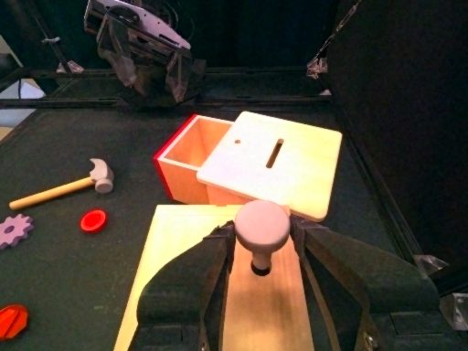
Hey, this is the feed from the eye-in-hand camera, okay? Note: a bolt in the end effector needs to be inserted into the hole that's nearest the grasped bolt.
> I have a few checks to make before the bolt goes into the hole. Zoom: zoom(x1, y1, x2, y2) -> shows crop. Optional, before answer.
zoom(230, 220, 330, 320)
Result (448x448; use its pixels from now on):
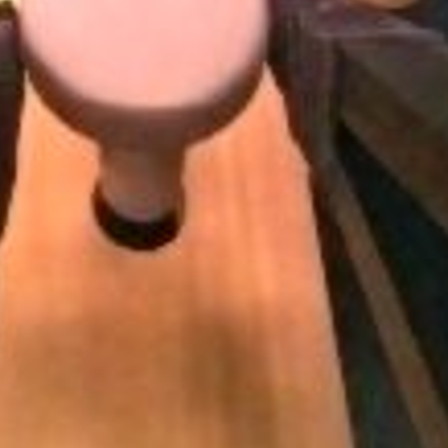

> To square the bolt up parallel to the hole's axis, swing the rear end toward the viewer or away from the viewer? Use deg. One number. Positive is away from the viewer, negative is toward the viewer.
-2

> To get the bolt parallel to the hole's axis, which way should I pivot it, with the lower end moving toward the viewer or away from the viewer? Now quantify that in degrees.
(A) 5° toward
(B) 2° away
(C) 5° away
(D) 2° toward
B

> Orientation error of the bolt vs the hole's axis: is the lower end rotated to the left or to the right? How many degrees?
4° right

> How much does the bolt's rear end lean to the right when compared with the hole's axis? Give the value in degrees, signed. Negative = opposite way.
-4

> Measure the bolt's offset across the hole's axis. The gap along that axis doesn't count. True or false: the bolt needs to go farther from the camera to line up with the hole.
False

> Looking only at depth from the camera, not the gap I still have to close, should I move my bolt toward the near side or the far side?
Toward the near side.

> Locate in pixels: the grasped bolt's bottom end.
[140, 182]

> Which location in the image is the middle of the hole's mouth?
[139, 202]

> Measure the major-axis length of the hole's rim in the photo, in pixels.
99

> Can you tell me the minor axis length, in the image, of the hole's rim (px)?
92

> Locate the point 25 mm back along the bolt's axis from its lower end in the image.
[141, 111]

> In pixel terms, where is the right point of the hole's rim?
[186, 213]

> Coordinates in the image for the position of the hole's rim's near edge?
[131, 250]

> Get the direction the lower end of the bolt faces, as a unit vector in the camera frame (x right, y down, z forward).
[0.08, 0.71, 0.70]

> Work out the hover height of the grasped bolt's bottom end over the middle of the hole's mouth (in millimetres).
3

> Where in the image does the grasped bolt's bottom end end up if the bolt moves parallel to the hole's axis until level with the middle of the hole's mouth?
[139, 188]

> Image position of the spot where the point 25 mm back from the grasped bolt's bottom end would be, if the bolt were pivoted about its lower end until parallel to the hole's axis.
[151, 120]
